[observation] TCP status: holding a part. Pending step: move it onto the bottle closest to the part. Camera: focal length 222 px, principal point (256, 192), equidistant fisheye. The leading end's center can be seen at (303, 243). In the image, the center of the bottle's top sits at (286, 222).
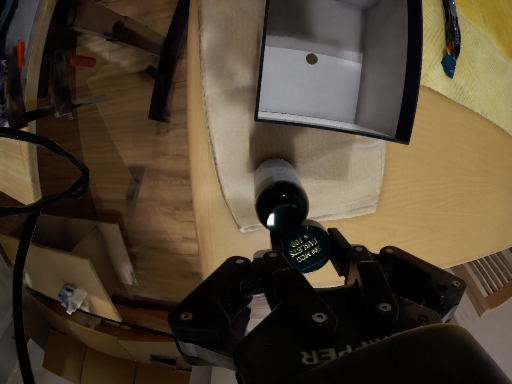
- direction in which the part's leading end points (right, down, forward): [0.05, -0.22, 0.97]
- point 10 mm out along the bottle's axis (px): (287, 229)
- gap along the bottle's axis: 16.6 mm
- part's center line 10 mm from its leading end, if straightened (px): (306, 251)
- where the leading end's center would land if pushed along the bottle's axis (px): (300, 230)

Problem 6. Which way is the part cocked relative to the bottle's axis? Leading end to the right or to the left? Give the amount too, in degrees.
0°

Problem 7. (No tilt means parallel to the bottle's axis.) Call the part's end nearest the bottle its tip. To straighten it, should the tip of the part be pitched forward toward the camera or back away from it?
The tip should be pitched forward toward the camera.

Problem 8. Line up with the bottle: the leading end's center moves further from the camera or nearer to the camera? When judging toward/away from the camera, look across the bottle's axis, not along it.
nearer

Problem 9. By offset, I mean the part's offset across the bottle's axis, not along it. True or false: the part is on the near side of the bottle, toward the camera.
False
